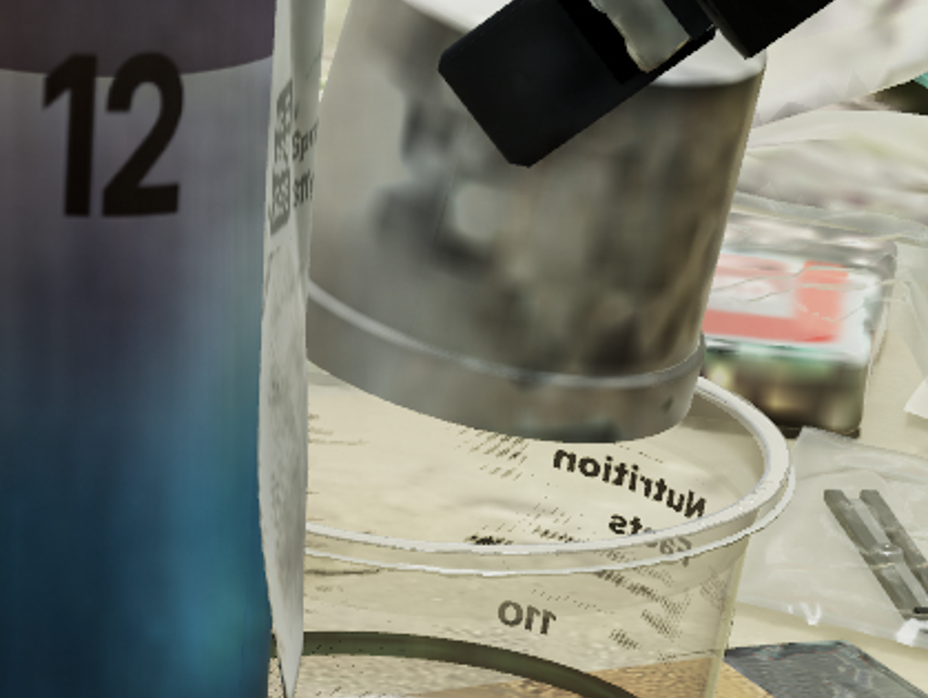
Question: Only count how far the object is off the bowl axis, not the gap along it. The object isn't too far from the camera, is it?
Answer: No, it isn't.
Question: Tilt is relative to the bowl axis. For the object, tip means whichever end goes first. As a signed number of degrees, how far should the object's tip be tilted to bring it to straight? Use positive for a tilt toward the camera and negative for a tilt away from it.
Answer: +3°
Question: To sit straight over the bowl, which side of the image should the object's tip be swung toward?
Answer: Right
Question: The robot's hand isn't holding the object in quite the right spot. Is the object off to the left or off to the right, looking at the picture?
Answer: It's off to the right.
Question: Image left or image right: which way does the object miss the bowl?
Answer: Image right
